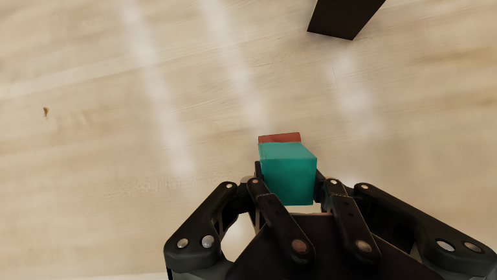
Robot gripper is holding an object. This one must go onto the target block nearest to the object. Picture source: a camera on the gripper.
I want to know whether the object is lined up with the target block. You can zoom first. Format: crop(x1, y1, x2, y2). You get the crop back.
crop(230, 120, 330, 220)
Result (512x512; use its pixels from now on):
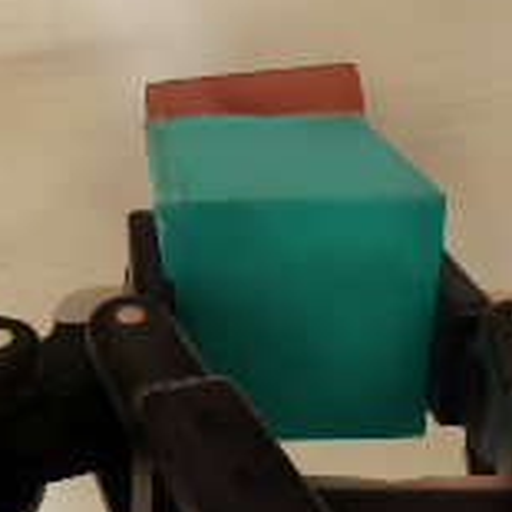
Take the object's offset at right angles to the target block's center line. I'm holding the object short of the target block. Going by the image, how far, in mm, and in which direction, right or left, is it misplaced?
3 mm, left
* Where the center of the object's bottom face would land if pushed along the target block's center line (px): (246, 207)
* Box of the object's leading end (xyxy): [143, 109, 362, 313]
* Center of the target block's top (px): (260, 179)
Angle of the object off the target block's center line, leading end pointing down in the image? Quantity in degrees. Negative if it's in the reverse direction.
-16
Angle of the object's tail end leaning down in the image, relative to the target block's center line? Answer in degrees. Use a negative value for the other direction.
16
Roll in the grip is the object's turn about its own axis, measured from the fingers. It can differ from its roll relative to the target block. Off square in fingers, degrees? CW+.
-2°
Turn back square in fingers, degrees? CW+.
+2°
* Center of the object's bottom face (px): (250, 214)
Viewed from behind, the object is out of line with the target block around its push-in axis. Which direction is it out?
Clockwise
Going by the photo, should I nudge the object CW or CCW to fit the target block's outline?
Nudge it 5° CCW.
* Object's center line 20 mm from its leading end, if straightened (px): (257, 227)
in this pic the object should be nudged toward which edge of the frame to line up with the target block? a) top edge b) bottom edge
a
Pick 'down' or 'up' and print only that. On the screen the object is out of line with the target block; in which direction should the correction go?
up
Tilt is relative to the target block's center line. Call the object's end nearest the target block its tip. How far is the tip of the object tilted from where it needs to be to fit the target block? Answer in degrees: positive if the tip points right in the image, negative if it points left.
-6°
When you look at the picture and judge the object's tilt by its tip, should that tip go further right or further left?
The tip should go further right.
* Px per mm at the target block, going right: 4.4
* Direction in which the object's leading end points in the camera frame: [0.01, -0.26, 0.96]
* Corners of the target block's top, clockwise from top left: (142, 81), (359, 59), (382, 280), (162, 295)
